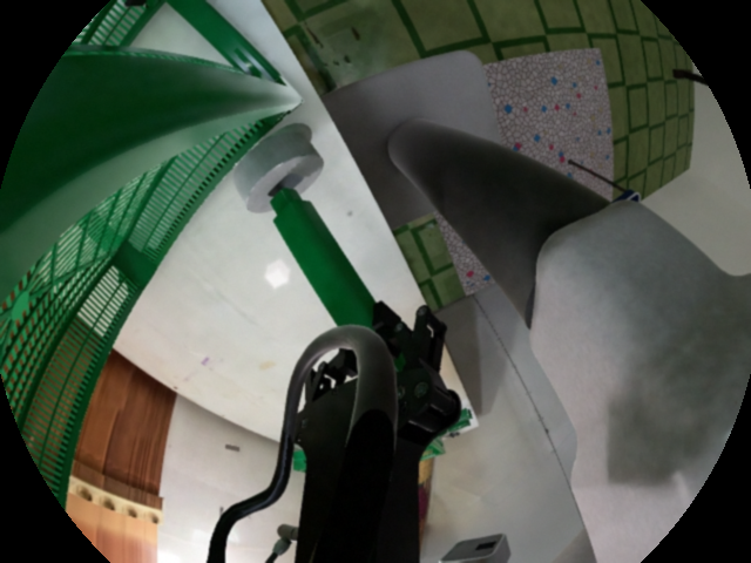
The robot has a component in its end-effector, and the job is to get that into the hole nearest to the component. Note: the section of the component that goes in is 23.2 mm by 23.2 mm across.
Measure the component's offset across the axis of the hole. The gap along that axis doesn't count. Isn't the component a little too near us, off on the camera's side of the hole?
Yes
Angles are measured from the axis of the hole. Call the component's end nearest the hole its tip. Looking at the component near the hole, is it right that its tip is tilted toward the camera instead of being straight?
No
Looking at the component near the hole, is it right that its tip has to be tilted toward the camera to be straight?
Yes
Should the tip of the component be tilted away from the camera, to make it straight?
No
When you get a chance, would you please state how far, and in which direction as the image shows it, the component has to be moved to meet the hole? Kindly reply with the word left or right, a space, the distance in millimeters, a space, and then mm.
right 5.6 mm
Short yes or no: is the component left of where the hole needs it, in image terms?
Yes
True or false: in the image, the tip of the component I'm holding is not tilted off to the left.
True
